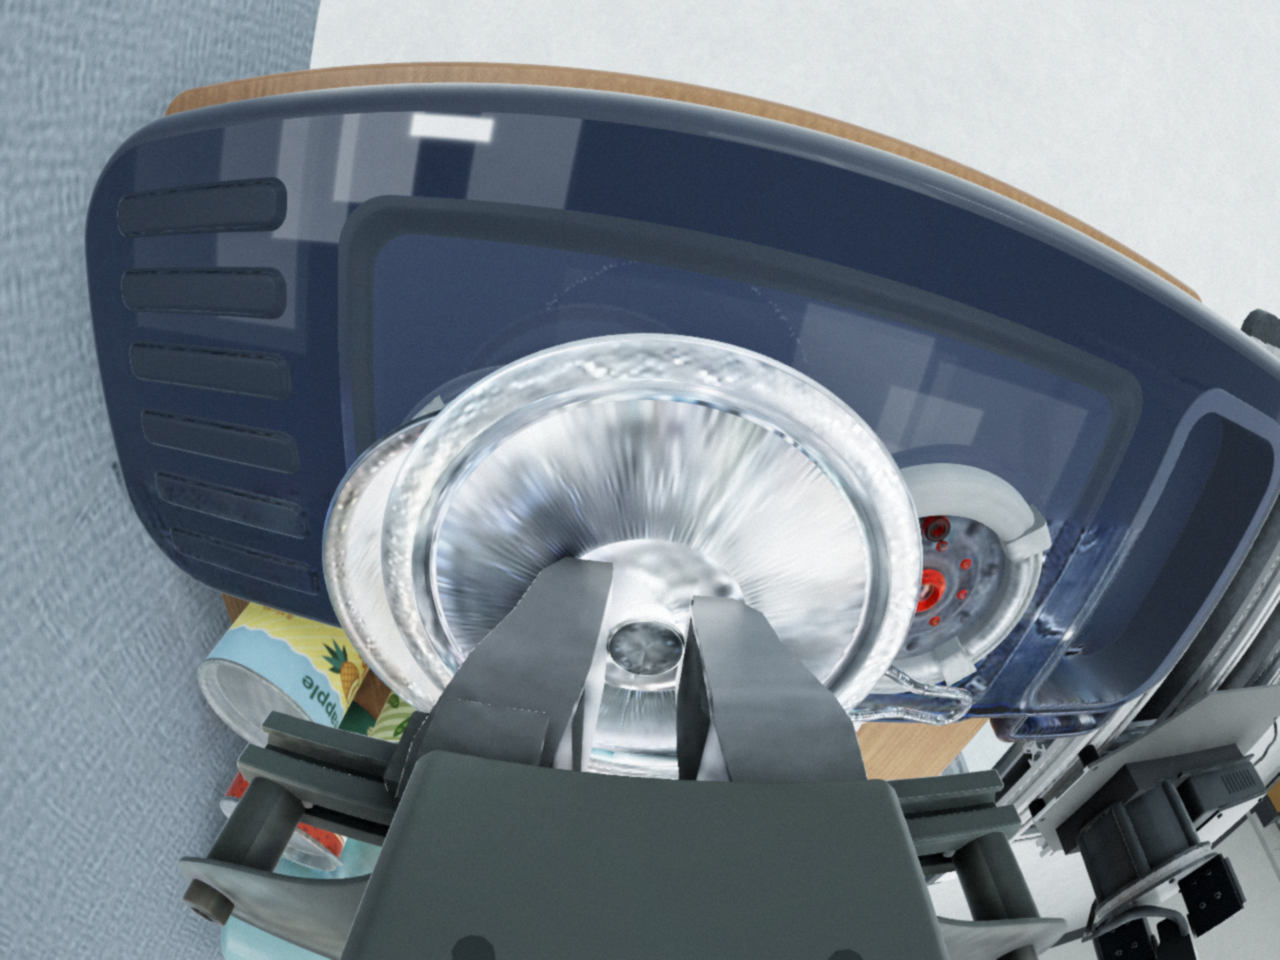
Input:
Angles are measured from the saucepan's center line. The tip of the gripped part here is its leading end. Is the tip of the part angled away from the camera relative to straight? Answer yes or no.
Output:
yes
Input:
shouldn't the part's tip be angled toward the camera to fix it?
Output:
yes
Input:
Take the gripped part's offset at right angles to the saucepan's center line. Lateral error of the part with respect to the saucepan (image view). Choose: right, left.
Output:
Right
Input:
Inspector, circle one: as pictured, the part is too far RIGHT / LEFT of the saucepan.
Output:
Right
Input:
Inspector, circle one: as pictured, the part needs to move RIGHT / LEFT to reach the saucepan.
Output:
Left
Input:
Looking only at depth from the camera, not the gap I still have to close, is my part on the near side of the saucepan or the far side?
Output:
It's on the near side.
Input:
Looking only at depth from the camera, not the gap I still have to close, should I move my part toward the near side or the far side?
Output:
Toward the far side.
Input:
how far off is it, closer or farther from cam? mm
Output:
closer, 16 mm
